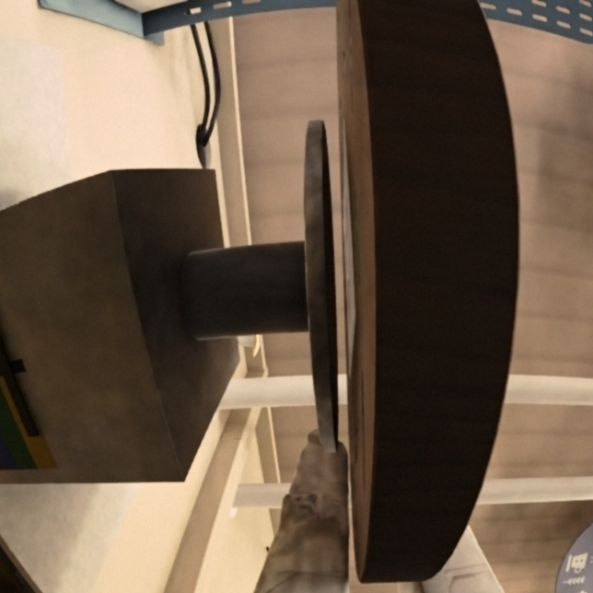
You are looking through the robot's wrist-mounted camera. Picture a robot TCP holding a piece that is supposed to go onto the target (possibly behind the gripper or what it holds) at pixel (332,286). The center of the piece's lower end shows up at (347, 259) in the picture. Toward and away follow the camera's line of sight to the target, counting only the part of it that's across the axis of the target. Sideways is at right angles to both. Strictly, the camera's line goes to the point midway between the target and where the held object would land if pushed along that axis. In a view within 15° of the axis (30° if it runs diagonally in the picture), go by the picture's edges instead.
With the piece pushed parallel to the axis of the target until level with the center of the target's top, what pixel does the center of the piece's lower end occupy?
(331, 260)

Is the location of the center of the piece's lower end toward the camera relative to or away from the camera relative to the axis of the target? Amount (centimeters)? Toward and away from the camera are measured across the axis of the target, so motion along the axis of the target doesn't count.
Hard to tell from this view: somewhere between 1.30 cm toward and 1.30 cm away. I'd look again from closer, or from another side.

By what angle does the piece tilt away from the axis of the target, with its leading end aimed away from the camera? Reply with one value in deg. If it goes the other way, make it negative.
-0.9

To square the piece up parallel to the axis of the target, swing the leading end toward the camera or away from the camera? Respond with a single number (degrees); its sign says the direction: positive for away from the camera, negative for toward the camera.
0.9
